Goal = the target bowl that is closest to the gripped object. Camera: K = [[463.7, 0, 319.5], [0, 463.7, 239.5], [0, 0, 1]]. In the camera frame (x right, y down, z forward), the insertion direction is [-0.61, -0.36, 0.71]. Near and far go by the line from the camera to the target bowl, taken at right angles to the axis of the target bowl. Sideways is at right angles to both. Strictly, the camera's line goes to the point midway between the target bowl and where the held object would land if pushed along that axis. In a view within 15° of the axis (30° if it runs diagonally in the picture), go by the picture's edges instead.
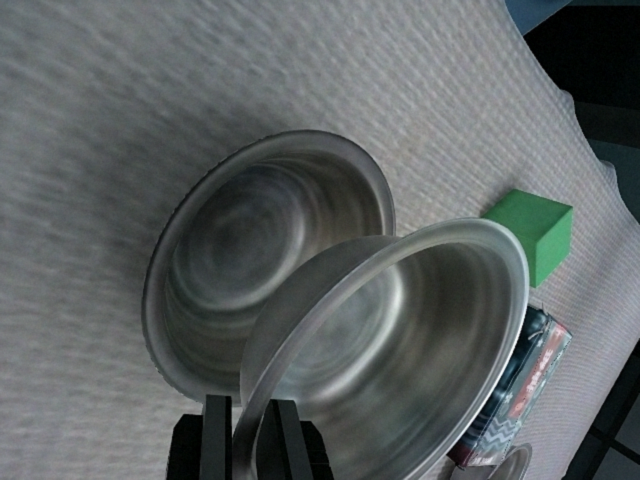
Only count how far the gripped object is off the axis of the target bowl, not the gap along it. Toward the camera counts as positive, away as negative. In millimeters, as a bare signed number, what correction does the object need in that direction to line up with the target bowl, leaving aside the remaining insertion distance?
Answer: 5.1
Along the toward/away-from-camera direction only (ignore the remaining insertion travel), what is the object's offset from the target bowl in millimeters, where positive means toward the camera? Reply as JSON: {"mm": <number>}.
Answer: {"mm": -5.1}
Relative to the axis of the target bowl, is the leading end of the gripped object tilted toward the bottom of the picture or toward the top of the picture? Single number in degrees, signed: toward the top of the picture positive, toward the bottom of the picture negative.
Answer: 5
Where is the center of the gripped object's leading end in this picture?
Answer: x=328, y=324
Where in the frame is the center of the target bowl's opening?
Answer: x=290, y=278
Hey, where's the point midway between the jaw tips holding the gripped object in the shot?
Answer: x=244, y=441
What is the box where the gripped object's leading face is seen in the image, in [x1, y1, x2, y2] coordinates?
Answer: [251, 246, 393, 394]
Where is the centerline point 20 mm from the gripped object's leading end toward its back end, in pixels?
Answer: x=358, y=352
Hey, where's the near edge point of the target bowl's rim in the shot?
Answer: x=198, y=206
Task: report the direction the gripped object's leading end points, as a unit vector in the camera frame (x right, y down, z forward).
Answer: [-0.56, -0.42, 0.71]
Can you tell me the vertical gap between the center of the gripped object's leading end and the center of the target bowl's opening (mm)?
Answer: 28.7
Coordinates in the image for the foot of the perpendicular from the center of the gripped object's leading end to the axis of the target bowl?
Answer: x=330, y=307
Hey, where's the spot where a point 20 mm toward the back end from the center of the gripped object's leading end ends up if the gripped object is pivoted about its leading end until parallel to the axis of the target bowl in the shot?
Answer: x=361, y=349
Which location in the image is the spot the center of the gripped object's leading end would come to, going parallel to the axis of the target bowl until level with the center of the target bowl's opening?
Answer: x=289, y=293
